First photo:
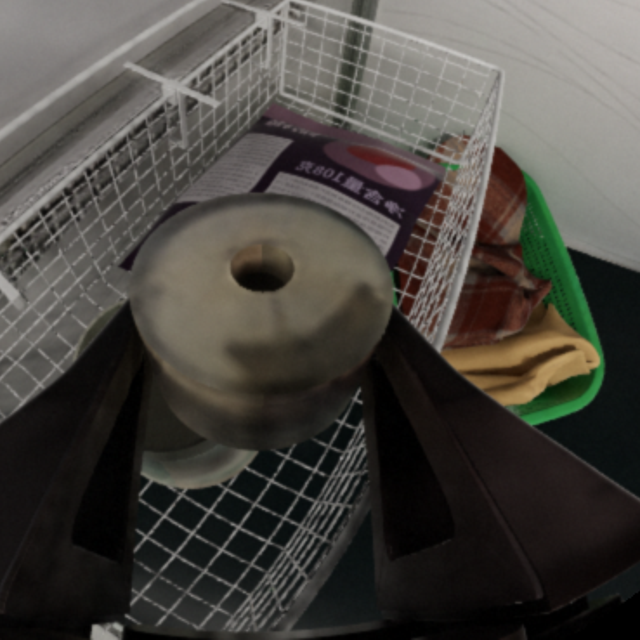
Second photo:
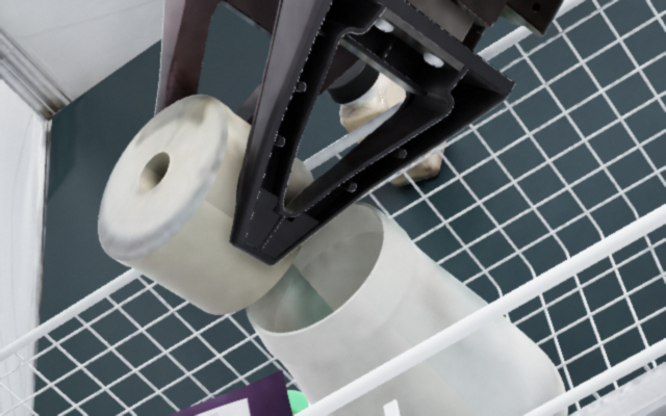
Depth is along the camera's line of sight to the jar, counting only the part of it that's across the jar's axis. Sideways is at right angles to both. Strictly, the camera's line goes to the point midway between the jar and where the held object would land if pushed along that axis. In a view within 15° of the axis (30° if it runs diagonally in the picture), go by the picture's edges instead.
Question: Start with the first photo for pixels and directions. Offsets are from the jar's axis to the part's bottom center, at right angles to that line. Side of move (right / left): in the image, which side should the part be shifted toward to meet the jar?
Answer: Left
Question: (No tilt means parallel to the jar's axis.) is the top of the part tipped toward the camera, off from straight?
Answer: no
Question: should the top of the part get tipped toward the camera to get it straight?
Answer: yes
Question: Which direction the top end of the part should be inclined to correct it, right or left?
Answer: It should be inclined to the left.
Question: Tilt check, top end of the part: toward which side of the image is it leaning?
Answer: Right
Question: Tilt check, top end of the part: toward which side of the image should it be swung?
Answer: Left
